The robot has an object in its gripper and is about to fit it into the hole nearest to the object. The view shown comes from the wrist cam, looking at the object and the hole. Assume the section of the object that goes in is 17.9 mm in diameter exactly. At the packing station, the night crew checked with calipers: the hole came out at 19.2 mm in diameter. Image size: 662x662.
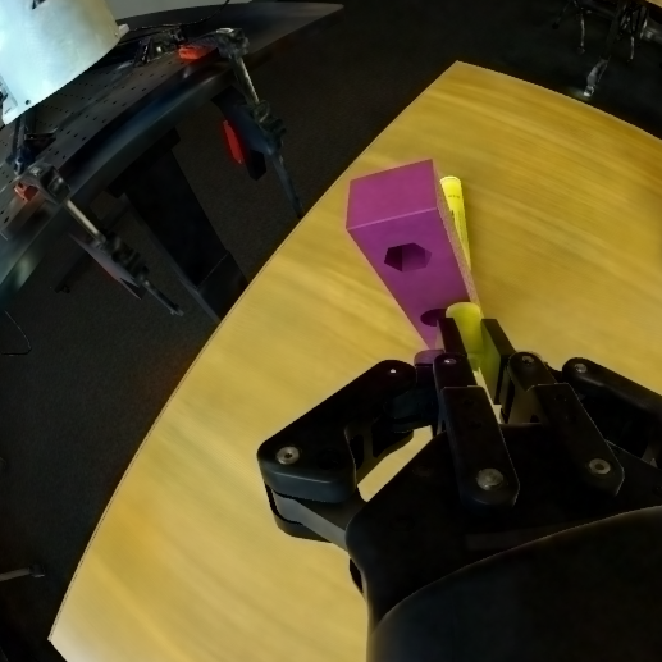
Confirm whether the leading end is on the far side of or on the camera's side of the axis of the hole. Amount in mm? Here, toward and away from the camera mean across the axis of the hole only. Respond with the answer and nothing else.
Camera's side, 7.6 mm
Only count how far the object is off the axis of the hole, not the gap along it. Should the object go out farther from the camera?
Yes
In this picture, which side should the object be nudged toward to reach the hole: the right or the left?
It should be nudged toward the left.
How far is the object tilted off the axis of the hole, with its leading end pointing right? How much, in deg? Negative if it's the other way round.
0
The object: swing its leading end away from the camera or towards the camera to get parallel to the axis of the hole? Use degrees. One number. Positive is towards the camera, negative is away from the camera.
3
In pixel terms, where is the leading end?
(462, 311)
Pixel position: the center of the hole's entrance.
(439, 318)
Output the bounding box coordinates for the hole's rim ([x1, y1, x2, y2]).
[420, 308, 459, 326]
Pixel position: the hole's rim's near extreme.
(438, 308)
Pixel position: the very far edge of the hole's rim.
(440, 326)
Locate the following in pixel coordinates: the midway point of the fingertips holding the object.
(464, 338)
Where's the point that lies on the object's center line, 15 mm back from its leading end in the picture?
(465, 339)
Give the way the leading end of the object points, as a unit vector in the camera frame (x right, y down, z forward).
[0.01, -0.87, 0.49]
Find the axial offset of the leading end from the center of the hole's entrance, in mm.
1.2 mm
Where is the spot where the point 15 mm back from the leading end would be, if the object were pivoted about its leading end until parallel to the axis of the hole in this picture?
(465, 340)
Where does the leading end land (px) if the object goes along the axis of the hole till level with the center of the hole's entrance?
(462, 308)
